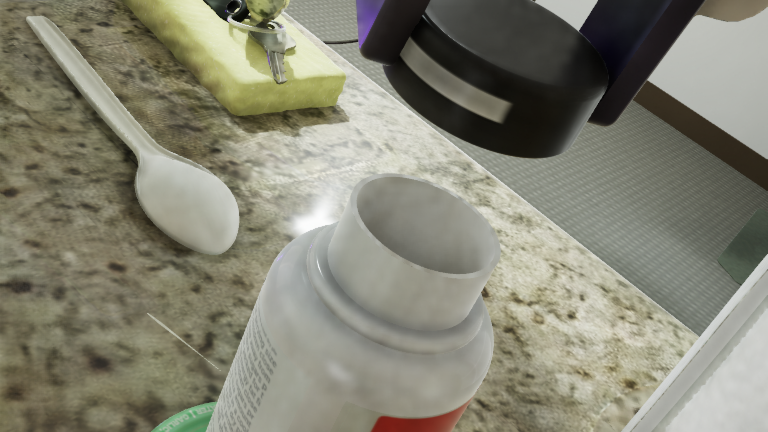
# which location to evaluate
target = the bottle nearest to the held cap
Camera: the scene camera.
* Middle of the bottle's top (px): (427, 222)
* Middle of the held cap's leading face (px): (479, 93)
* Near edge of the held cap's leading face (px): (455, 138)
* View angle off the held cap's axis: 65 deg
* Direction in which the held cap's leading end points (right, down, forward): [-0.35, 0.74, 0.57]
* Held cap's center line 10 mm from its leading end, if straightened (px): (501, 48)
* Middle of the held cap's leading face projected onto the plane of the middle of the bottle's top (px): (428, 195)
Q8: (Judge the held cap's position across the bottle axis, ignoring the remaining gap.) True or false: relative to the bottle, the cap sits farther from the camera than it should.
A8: True
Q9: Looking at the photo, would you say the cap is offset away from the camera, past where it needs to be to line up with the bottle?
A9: Yes
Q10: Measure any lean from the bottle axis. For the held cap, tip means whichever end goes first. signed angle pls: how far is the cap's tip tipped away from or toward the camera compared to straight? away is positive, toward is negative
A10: +3°
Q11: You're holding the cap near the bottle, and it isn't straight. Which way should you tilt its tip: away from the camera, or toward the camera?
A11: toward
